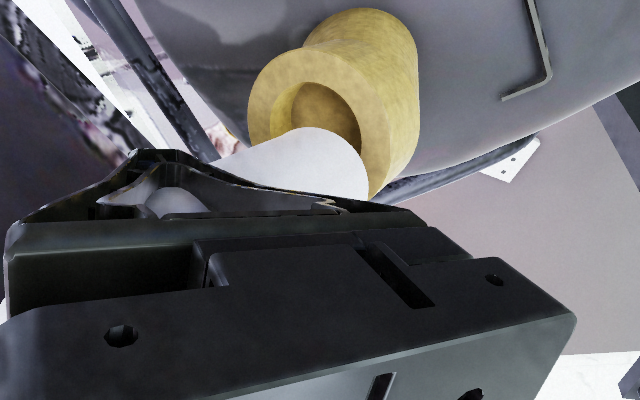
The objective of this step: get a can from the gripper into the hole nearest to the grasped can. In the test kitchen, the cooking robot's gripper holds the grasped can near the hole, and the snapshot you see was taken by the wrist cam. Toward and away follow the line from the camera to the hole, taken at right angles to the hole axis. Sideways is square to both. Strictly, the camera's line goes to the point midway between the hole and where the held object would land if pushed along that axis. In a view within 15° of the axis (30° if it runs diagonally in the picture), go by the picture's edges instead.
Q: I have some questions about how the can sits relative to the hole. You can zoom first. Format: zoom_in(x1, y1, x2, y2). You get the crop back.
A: zoom_in(160, 0, 470, 310)
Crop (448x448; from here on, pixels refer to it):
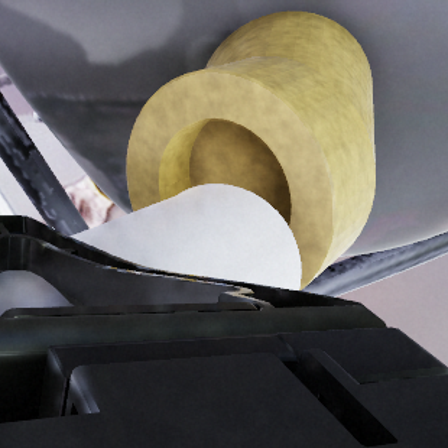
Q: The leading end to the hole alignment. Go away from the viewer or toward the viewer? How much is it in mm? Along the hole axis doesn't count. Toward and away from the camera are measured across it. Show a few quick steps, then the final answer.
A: Leading end at (223, 265), hole at (221, 197)
Gap along the axis ≈ 20.8 mm
Pushed straight in, it lands at (255, 243)
Its miss has a component of 5.3 px toward the viewer
Scale that way ≈ 2.39 px/mm
Offset = 5.3 / 2.39 = 2.2 mm
Answer: away, 2.2 mm
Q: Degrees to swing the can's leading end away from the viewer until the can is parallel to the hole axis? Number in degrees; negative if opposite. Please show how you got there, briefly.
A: If it were straight, the can would be seen about 40° from end-on
It's seen about 27° from end-on
Its back end leans 40 - 27 = 13° toward the viewer, so its leading end points away from the viewer
Answer: -13
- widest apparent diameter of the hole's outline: 157 px
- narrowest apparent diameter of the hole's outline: 125 px
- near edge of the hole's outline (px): (278, 160)
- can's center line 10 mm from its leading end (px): (210, 273)
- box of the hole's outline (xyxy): [158, 118, 291, 269]
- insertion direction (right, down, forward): [0.52, -0.39, 0.76]
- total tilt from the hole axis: 12°
